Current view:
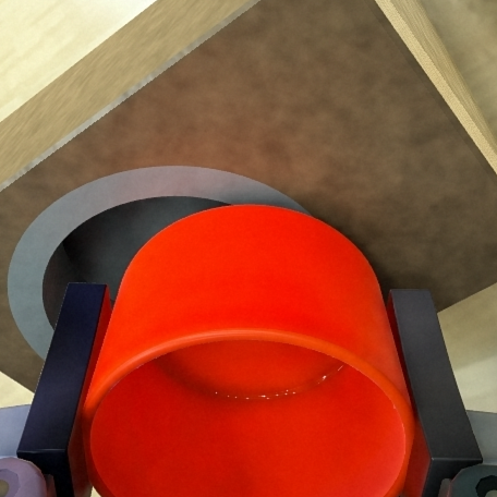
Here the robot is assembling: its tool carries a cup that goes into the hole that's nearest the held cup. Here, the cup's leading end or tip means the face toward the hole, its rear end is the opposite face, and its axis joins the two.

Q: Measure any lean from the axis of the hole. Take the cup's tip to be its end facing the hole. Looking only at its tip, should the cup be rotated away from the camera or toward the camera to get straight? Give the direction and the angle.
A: Toward the camera, 4°
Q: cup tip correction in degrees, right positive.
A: -3
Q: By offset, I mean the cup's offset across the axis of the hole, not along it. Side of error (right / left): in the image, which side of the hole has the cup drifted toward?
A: Right
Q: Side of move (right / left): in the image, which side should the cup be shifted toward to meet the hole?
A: Left
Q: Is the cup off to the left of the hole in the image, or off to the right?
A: It's off to the right.
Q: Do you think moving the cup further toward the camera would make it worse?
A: Yes
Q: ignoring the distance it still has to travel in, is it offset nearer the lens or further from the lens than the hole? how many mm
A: nearer the lens, 2.6 mm
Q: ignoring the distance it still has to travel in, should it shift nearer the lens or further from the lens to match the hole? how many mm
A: further from the lens, 2.6 mm
